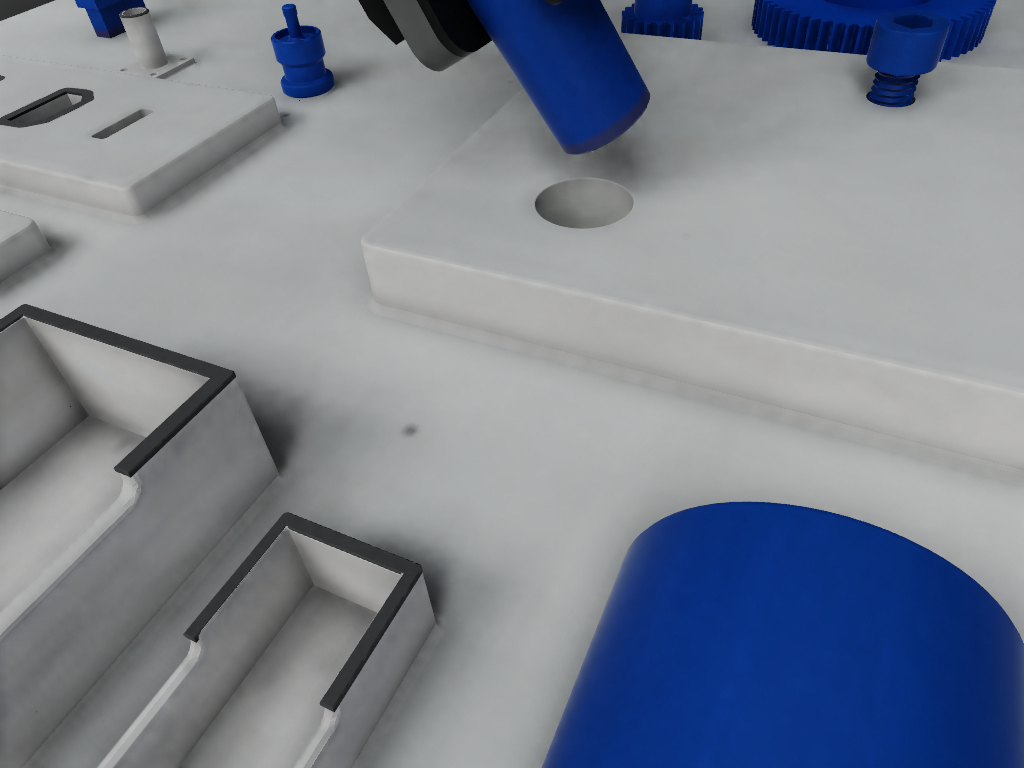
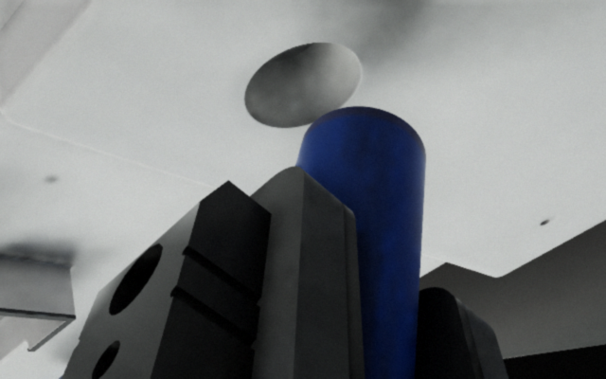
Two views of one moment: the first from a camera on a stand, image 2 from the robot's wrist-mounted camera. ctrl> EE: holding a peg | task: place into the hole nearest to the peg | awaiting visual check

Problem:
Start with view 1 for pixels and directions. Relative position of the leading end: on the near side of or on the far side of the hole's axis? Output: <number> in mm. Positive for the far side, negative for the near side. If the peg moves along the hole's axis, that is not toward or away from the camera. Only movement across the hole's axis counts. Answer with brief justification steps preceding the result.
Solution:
View 1: leading end at [606, 123], hole at [584, 201]
View 2: leading end at [362, 154], hole at [304, 88]
Let g be the gap along the axis, d the offset away from view 1's camera, and s the offset to the right in view 1
s ≈ 3.5 mm
In view 1 it looks 12.3 mm out along the axis: 0.87 g + 0.5 d - 0.01 s = 12.3
In view 2 it looks 10.7 mm out along the axis: 0.78 g - 0.46 d + 0.42 s = 10.7
Solving: g = 13.0 mm, d = 2.0 mm
=> 2.0

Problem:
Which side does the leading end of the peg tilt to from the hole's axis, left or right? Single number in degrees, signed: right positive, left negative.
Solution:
30

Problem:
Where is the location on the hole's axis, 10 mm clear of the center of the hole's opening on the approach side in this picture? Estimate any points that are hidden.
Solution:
[584, 146]

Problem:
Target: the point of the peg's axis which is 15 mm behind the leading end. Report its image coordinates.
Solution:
[558, 41]

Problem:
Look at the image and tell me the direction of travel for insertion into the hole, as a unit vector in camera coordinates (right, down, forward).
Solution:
[0.06, 0.72, 0.69]

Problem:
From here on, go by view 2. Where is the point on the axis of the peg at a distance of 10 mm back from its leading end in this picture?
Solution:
[354, 209]

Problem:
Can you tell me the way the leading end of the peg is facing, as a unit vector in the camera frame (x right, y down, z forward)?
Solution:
[0.17, -0.69, 0.71]

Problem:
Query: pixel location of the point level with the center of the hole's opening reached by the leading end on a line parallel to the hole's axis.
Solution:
[331, 81]

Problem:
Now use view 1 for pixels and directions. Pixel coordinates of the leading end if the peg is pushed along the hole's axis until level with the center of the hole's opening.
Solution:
[604, 195]

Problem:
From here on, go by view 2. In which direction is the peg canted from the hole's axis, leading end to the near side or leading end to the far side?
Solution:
Far side
